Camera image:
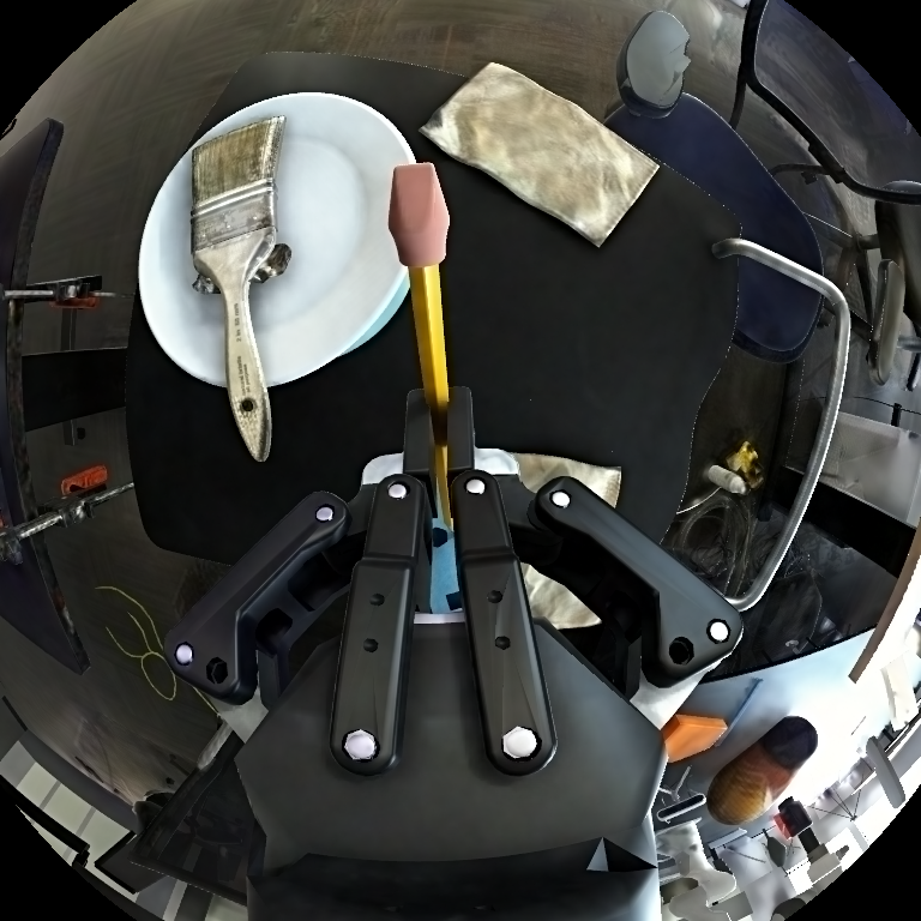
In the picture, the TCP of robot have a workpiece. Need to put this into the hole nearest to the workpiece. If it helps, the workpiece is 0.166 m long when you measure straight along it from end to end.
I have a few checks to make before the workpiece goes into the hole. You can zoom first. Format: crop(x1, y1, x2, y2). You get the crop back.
crop(380, 470, 500, 590)
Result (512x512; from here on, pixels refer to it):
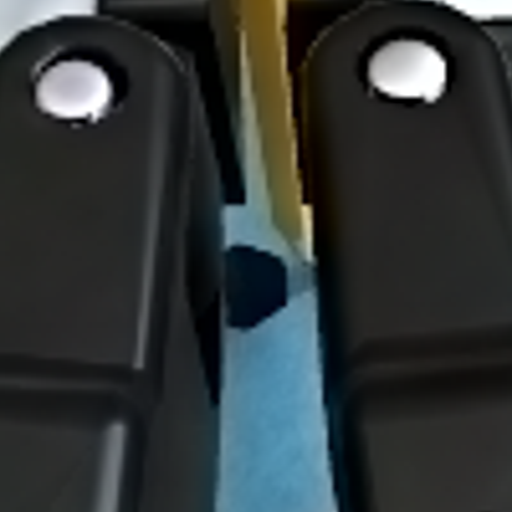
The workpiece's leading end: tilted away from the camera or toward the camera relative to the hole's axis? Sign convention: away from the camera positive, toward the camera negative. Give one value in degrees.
6
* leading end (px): (308, 263)
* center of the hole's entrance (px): (241, 286)
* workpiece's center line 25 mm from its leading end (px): (296, 164)
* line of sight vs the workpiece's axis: 25 deg
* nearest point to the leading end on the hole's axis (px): (240, 284)
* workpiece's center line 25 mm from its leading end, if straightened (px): (292, 144)
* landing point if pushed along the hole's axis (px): (308, 264)
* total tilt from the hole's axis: 6 deg
